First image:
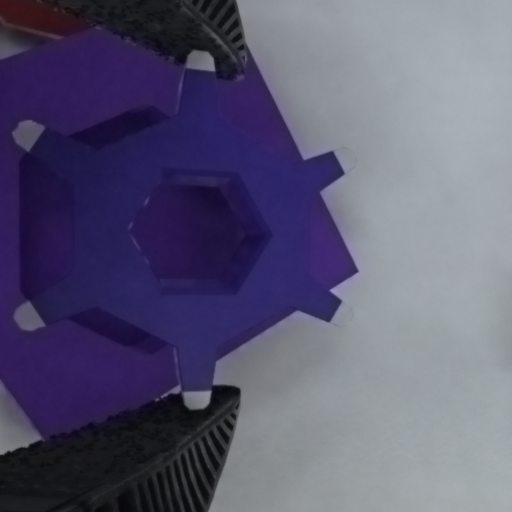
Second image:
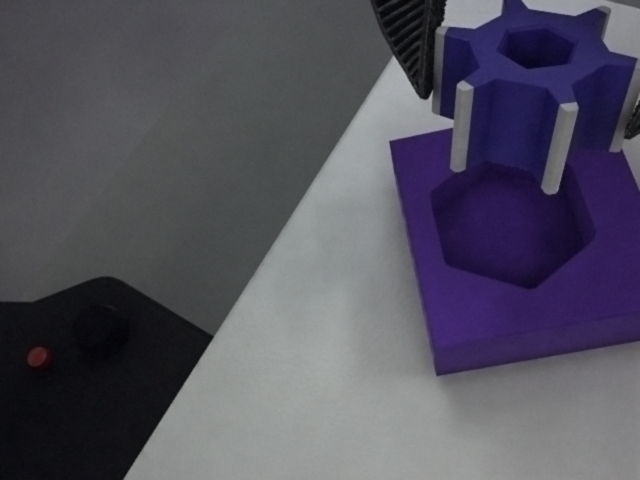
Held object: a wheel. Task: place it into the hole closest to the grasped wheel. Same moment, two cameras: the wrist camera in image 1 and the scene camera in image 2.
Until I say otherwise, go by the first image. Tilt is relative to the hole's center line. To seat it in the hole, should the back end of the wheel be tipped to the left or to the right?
right
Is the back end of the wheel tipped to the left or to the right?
left
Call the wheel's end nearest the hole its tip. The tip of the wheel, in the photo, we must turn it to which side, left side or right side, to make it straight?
left
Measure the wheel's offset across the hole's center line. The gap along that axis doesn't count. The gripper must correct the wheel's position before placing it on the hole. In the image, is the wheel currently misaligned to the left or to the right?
To the left
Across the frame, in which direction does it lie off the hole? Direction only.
left
